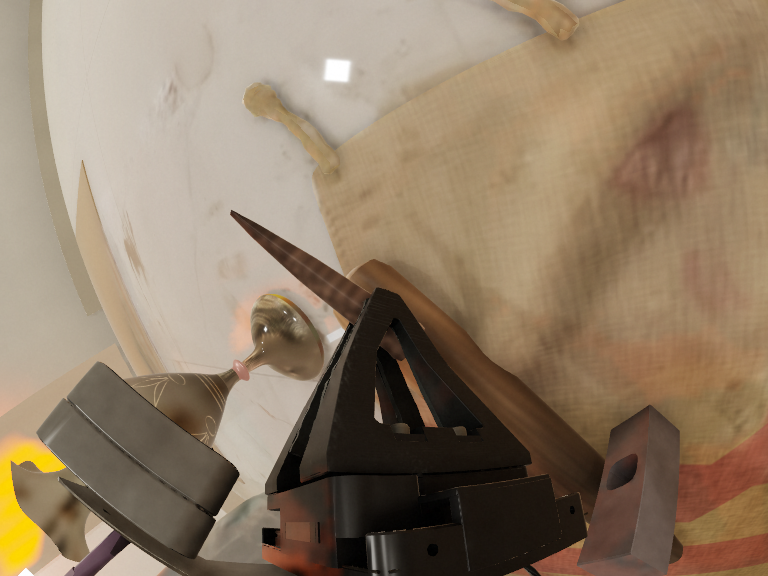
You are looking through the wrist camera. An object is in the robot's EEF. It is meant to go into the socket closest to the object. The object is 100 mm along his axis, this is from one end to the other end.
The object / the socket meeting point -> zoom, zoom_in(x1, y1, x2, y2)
zoom_in(260, 126, 710, 576)
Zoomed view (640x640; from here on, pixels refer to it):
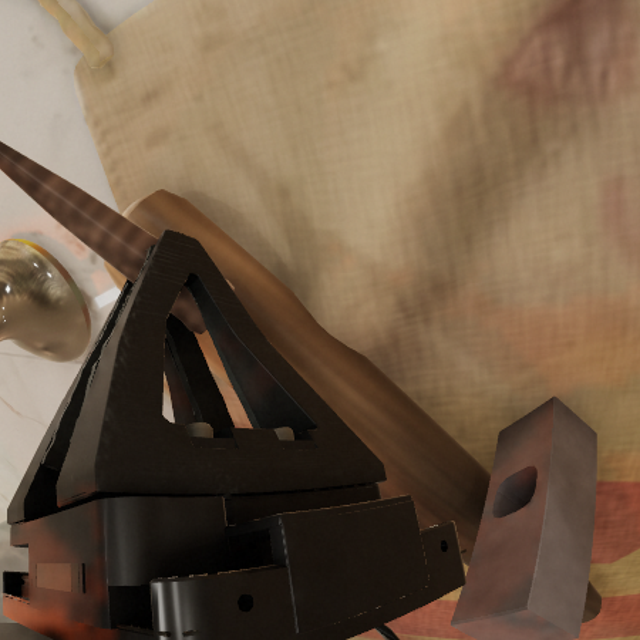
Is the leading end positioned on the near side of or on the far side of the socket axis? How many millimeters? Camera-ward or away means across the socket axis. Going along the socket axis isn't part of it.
0 mm
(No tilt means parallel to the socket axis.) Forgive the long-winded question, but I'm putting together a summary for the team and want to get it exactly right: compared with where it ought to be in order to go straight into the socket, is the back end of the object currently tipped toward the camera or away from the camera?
Toward
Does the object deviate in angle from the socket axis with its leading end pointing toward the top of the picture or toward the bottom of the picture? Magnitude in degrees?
2° up
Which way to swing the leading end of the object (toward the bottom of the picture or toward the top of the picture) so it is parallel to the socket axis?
Down
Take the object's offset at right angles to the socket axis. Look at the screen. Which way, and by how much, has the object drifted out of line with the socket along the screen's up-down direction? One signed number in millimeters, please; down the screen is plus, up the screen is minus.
+11 mm
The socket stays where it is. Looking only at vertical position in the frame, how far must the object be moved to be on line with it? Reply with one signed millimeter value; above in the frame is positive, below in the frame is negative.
+11 mm
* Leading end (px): (216, 311)
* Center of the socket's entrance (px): (514, 492)
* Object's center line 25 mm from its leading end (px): (148, 263)
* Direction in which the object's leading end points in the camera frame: [0.81, 0.58, 0.02]
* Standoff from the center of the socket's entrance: 119 mm
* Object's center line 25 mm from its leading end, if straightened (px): (152, 261)
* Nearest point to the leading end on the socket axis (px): (238, 283)
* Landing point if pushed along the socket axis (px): (495, 518)
